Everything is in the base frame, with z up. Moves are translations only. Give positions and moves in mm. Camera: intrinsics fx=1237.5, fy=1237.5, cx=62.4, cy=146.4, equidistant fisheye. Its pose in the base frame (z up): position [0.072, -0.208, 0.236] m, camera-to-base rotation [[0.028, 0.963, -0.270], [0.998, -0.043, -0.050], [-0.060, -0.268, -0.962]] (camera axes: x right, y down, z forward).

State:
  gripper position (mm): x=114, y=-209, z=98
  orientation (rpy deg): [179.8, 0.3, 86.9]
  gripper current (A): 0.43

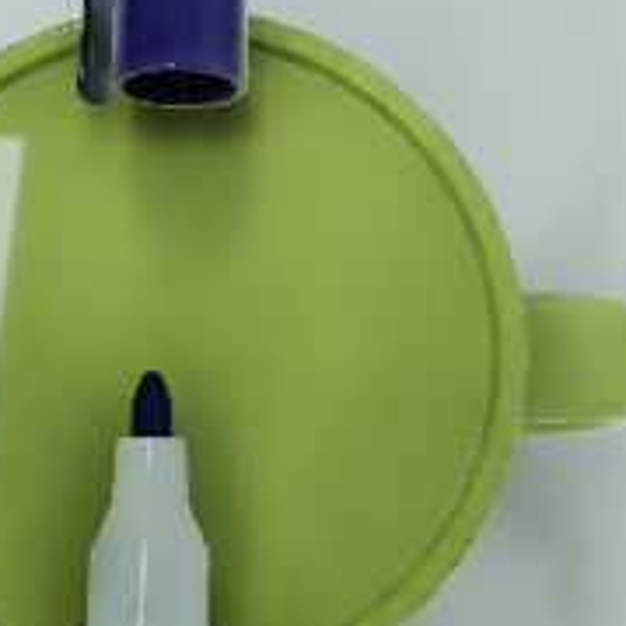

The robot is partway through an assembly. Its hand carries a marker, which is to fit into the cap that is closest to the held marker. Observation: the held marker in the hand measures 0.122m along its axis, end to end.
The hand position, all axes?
x=114, y=-209, z=98

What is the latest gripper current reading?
0.43 A
